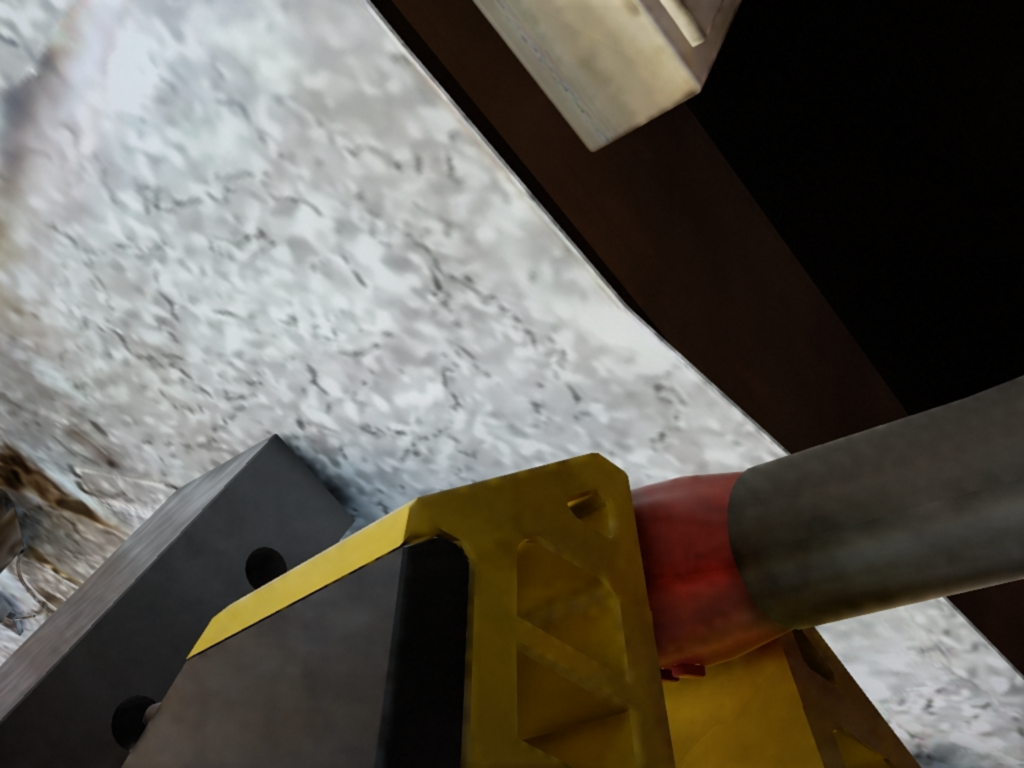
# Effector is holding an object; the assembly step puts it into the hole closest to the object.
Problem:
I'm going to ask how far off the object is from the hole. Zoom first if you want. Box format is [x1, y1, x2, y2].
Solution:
[80, 668, 180, 768]
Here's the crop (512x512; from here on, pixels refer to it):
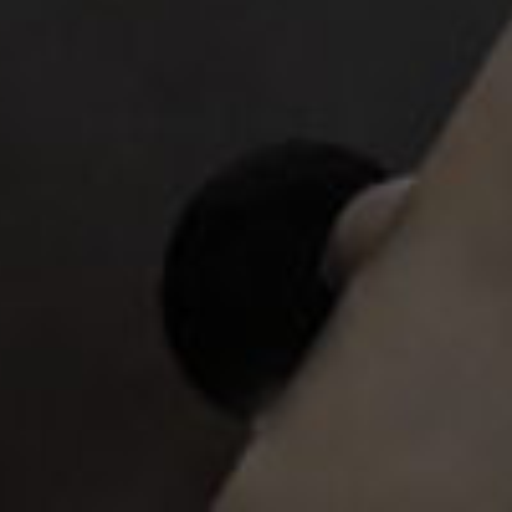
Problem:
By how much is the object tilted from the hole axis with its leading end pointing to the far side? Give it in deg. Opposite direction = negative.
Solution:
2
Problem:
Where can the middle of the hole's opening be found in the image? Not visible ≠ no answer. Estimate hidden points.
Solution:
(297, 283)
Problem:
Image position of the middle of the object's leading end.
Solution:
(319, 273)
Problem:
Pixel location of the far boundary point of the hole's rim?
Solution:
(428, 249)
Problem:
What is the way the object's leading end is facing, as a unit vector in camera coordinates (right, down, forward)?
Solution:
[-0.64, 0.33, 0.70]
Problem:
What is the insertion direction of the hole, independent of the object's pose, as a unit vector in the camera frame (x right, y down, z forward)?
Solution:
[-0.67, 0.33, 0.67]
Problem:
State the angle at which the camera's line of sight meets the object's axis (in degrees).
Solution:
22°
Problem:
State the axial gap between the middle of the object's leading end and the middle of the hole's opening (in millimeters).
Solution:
2 mm
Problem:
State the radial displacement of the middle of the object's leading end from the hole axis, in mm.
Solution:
0 mm
